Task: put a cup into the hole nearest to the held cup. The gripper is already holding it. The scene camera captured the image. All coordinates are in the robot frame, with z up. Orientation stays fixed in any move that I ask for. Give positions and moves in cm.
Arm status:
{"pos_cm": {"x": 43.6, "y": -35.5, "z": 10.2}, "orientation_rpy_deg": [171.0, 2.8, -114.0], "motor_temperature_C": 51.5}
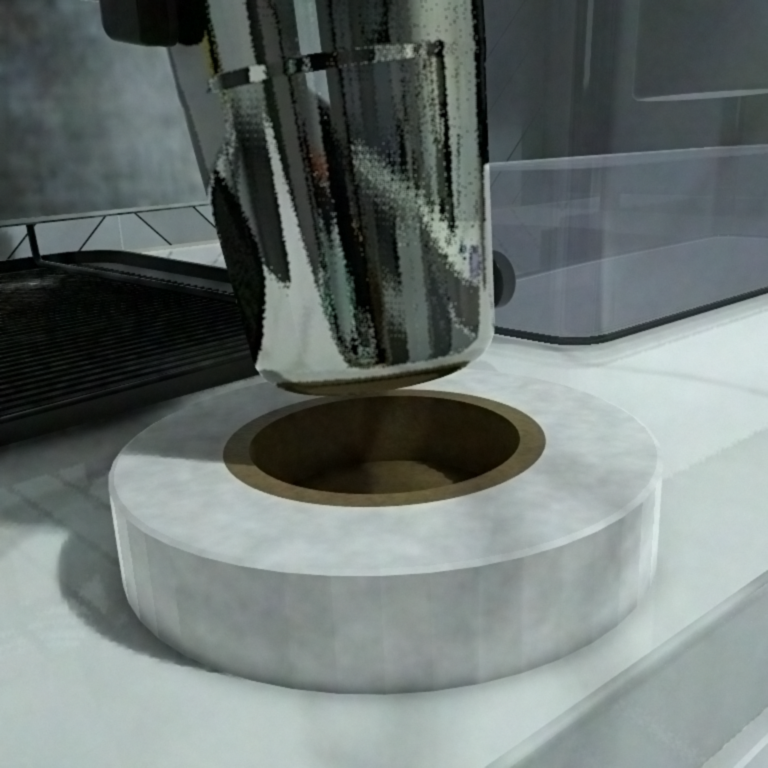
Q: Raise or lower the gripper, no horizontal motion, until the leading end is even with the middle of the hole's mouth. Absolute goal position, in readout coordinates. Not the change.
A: {"x": 43.6, "y": -35.5, "z": 8.7}
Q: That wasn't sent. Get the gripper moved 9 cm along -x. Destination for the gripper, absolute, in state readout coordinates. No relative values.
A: {"x": 34.6, "y": -35.5, "z": 10.2}
